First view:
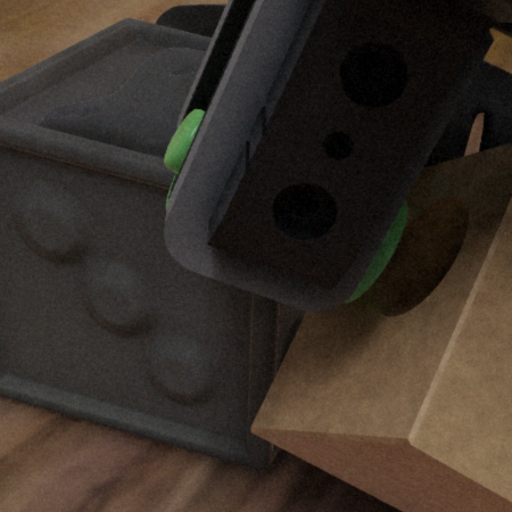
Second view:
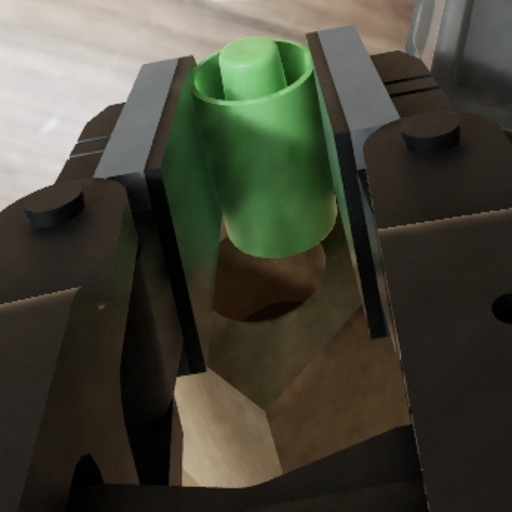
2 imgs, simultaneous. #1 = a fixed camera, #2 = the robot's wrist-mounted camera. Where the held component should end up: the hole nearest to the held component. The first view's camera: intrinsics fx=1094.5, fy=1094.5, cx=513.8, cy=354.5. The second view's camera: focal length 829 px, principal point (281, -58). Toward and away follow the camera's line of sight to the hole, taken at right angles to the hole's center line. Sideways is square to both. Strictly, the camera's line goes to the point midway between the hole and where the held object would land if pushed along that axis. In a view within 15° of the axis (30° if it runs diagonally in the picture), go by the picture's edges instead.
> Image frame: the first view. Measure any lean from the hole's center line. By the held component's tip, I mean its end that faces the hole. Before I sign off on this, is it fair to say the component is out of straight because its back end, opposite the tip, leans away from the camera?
Yes

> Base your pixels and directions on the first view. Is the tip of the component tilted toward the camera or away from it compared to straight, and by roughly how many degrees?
Toward the camera, 3.0°

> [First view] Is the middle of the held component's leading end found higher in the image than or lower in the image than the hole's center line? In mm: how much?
2.8 mm lower

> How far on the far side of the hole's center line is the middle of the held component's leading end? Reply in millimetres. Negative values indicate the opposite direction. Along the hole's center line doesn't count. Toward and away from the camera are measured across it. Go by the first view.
5.1

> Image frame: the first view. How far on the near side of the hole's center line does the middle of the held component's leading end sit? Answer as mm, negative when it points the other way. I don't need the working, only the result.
-5.1

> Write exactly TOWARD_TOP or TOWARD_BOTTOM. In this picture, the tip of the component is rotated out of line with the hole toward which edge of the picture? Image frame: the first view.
TOWARD_TOP

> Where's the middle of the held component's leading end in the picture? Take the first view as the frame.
(371, 249)

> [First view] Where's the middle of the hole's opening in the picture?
(420, 255)

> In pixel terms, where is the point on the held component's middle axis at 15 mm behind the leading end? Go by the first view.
(269, 188)

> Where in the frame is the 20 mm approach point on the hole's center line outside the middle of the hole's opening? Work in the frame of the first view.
(290, 165)

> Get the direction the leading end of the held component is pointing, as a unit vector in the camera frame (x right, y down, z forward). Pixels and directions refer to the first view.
[0.76, 0.44, 0.48]

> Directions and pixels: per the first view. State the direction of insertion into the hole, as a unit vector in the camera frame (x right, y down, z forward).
[0.70, 0.47, 0.53]

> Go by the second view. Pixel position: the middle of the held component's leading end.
(282, 219)

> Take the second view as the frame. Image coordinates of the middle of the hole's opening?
(262, 268)

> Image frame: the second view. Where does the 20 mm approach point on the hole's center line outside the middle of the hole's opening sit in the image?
(231, 153)

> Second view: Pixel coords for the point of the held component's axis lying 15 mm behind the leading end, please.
(263, 127)

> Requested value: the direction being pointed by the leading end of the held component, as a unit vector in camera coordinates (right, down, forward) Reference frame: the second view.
[0.17, 0.92, 0.34]

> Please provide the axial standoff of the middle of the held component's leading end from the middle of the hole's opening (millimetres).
3.8

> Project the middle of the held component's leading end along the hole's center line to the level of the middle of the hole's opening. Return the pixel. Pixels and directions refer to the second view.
(287, 239)

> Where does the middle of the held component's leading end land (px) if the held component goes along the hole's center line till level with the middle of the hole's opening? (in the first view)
(394, 264)
